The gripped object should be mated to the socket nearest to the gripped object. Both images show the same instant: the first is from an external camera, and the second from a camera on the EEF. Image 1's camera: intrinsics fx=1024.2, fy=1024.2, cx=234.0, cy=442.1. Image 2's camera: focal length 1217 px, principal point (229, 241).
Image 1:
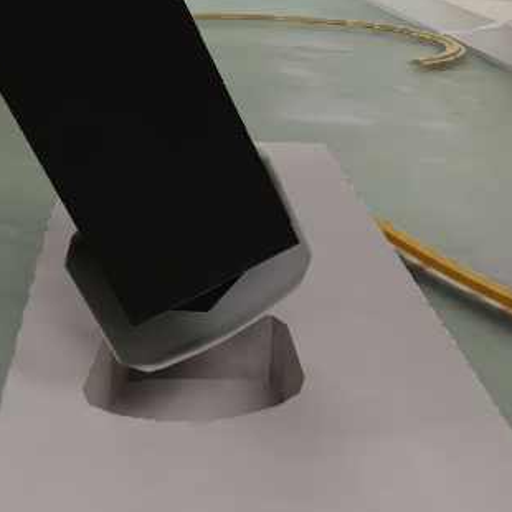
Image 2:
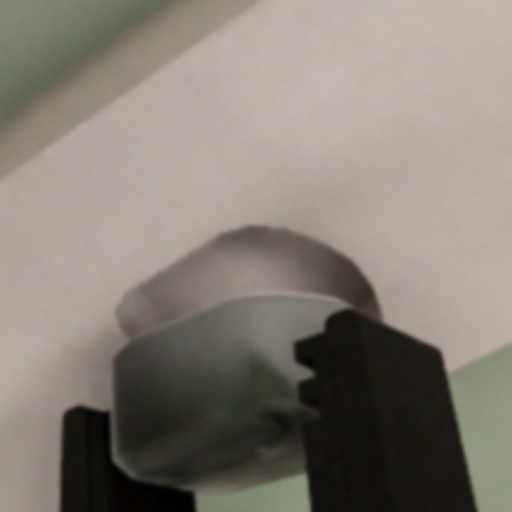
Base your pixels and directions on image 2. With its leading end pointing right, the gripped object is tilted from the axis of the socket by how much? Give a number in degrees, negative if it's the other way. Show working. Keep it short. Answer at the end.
Leading end at (250, 330)
10 mm back along its center line: (259, 418)
If it were straight, that would be at (243, 392)
The difference has a component of 18.6 px right
At about 9.6 px/mm, that's 18.6 / 9.6 = 1.9 mm
Its tail end leans asin(1.9 / 10) = 11° that way, so its leading end points left
So: -11

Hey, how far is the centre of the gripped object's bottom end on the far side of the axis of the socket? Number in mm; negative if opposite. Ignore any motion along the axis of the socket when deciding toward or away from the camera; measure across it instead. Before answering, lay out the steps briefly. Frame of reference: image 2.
Image 2: leading end at (250, 330), socket at (253, 319)
Image 1: leading end at (222, 313), socket at (193, 360)
Let g be the gap along the axis, d the offset away from image 2's camera, and s the offset to the right in image 2
s ≈ -0.2 mm
In image 2 it looks 1.3 mm out along the axis: 0.63 g + 0.77 d = 1.3
In image 1 it looks 4.9 mm out along the axis: 0.91 g + 0.27 d - 0.32 s = 4.9
Solving: g = 6.4 mm, d = -3.5 mm
So: -3.5

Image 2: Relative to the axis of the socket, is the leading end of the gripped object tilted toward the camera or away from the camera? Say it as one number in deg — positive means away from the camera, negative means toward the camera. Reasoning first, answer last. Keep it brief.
If it were straight, the gripped object would be seen about 40° from end-on
It's seen about 69° from end-on
Its tail end leans 69 - 40 = 29° away from the camera, so its leading end points toward the camera
So: -29
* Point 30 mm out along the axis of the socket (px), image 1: (198, 68)
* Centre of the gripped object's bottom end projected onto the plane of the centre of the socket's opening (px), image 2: (254, 294)
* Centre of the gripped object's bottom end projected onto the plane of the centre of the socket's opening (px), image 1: (220, 369)

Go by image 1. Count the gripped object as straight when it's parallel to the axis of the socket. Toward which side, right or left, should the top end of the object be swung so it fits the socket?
right

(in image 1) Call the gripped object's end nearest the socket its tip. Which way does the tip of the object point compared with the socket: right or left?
Right

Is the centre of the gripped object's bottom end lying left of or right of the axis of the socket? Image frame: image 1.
Right

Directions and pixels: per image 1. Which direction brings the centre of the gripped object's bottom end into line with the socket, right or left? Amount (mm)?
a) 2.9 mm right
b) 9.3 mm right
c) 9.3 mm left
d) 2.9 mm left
d
